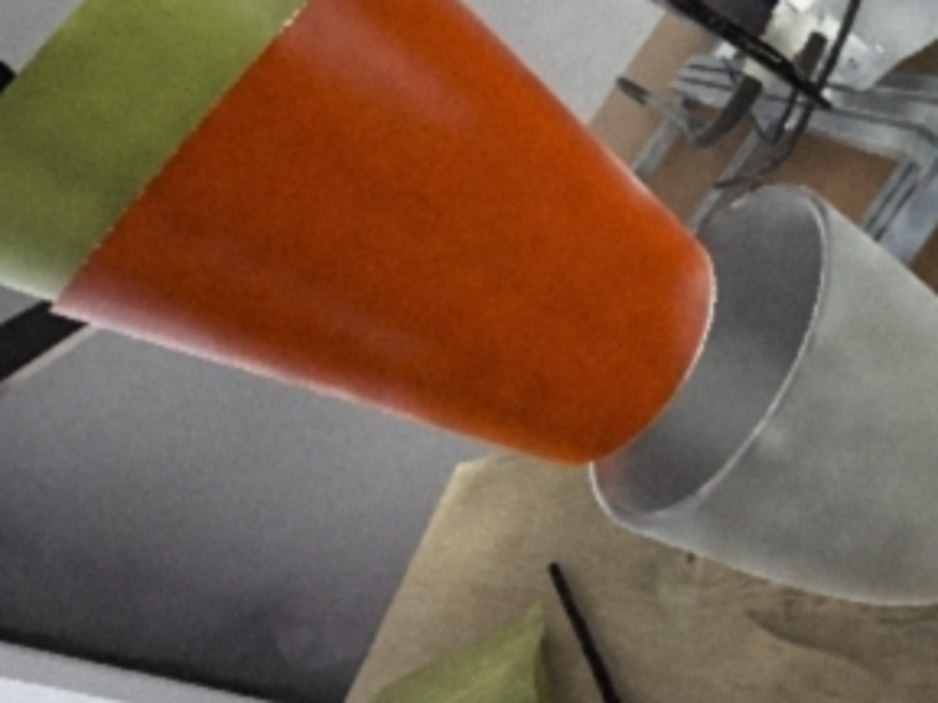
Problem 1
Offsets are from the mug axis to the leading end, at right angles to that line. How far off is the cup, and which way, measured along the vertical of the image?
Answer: 10 mm toward the bottom

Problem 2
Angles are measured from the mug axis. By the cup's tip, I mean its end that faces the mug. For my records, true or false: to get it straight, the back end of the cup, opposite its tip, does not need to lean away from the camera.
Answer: False

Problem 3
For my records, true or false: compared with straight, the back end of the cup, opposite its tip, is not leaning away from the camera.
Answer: True

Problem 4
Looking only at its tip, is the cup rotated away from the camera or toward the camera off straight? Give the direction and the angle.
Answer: Away from the camera, 10°

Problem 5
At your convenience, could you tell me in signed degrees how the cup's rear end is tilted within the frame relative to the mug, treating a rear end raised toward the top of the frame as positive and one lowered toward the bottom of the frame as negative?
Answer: +3°
